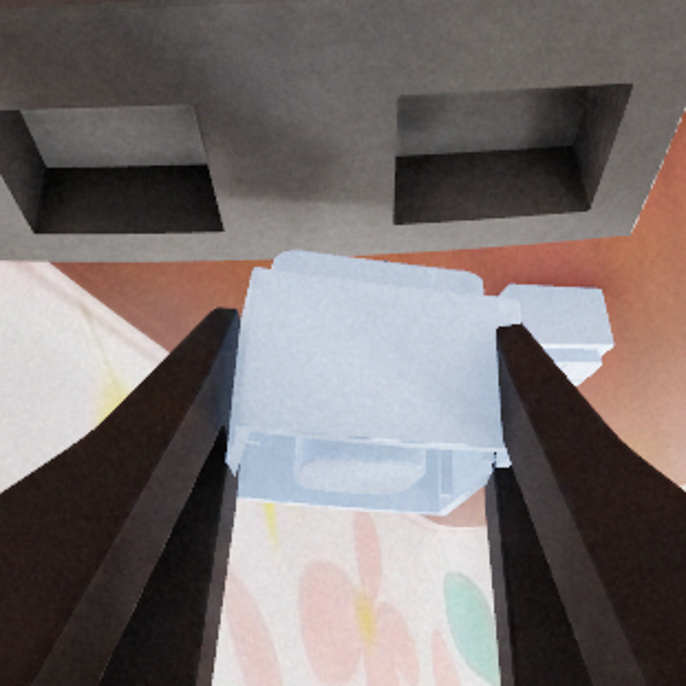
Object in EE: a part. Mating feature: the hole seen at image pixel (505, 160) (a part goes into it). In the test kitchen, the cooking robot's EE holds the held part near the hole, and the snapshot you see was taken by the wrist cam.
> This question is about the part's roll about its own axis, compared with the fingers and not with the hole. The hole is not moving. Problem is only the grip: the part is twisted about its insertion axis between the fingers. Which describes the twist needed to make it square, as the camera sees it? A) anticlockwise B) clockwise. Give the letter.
A
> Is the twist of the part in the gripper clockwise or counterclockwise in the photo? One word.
clockwise
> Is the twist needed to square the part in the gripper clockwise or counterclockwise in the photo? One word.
counterclockwise
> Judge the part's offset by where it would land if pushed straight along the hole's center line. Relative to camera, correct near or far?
Far
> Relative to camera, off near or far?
Near
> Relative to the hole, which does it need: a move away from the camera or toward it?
away
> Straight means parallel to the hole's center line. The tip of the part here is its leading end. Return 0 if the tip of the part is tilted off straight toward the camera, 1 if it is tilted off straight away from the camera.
1
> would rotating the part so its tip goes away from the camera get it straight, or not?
no
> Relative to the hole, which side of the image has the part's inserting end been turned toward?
Right
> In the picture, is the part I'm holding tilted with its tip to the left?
No
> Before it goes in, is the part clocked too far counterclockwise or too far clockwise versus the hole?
clockwise
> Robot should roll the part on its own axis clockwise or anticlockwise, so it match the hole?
anticlockwise
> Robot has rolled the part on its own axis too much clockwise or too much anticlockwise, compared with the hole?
clockwise
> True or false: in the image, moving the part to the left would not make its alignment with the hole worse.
False
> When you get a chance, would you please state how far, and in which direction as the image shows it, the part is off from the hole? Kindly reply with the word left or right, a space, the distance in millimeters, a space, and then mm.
left 22.8 mm
